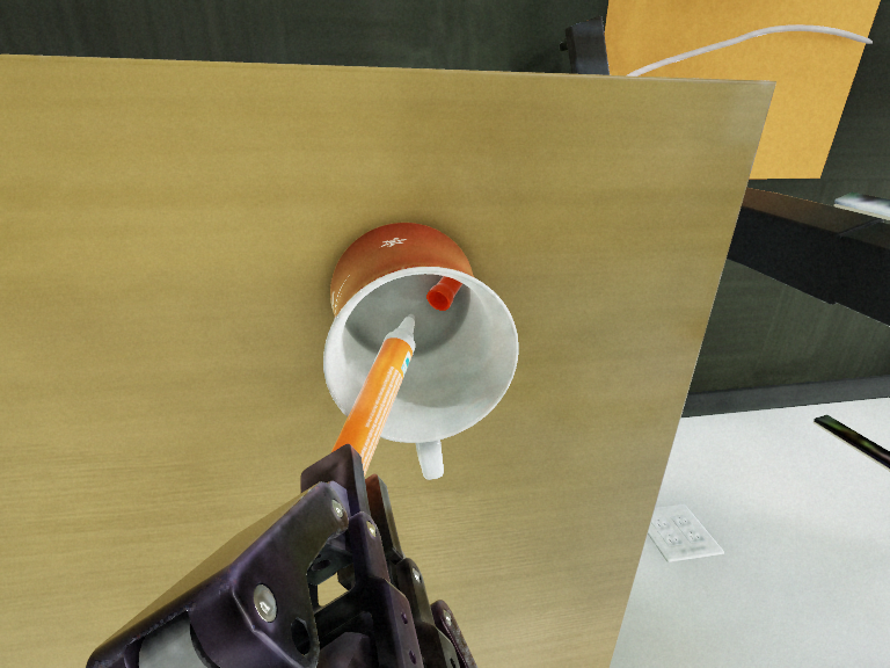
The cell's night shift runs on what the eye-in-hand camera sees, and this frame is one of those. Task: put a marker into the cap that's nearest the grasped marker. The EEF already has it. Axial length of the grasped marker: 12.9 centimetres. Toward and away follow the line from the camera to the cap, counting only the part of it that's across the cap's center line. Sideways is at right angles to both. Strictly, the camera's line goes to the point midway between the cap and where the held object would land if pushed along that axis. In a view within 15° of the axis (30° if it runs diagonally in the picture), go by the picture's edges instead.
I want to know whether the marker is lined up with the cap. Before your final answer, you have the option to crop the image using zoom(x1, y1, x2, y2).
zoom(360, 250, 480, 370)
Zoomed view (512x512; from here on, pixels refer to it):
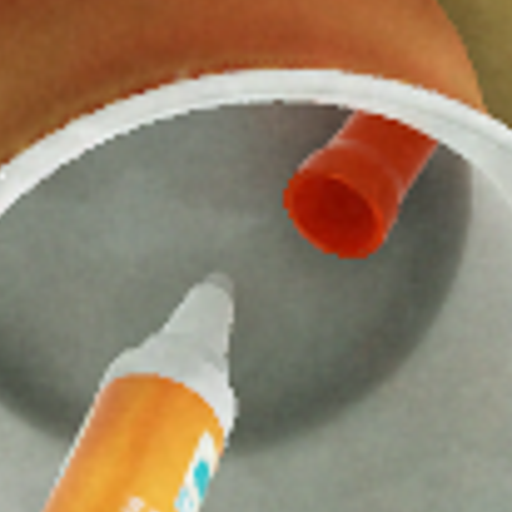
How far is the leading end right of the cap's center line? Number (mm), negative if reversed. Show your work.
Leading end at (221, 280), cap at (334, 214)
Gap along the axis ≈ 16.8 mm
Pushed straight in, it lands at (278, 205)
Its miss has a component of 49.1 px left
Scale that way ≈ 7.31 px/mm
Offset = 49.1 / 7.31 = 6.7 mm
Answer: -6.7
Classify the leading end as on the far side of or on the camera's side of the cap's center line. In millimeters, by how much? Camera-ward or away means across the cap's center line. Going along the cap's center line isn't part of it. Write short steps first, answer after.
Leading end at (221, 280), cap at (334, 214)
Gap along the axis ≈ 16.8 mm
Pushed straight in, it lands at (278, 205)
Its miss has a component of 26.6 px away from the camera
Scale that way ≈ 4.9 px/mm
Offset = 26.6 / 4.9 = 5.4 mm
Answer: Far side, 5.4 mm
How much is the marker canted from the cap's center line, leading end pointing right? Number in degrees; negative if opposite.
-9
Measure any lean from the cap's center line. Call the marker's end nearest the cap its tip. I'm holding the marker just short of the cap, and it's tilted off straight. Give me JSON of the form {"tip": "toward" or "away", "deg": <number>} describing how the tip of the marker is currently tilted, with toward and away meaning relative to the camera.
{"tip": "away", "deg": 12}
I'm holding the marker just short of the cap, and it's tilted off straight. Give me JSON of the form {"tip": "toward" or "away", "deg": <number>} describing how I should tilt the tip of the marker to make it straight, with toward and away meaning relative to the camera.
{"tip": "toward", "deg": 12}
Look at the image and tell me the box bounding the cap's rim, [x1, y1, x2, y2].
[292, 175, 376, 251]
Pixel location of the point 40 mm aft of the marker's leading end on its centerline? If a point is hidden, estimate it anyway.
(135, 479)
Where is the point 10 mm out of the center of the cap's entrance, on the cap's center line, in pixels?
(301, 258)
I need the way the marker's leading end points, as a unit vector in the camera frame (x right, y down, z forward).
[0.20, -0.61, 0.76]
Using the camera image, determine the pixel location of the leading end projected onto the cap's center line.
(277, 290)
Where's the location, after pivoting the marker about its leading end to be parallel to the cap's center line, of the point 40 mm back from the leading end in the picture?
(63, 484)
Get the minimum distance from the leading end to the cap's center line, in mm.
8.6 mm
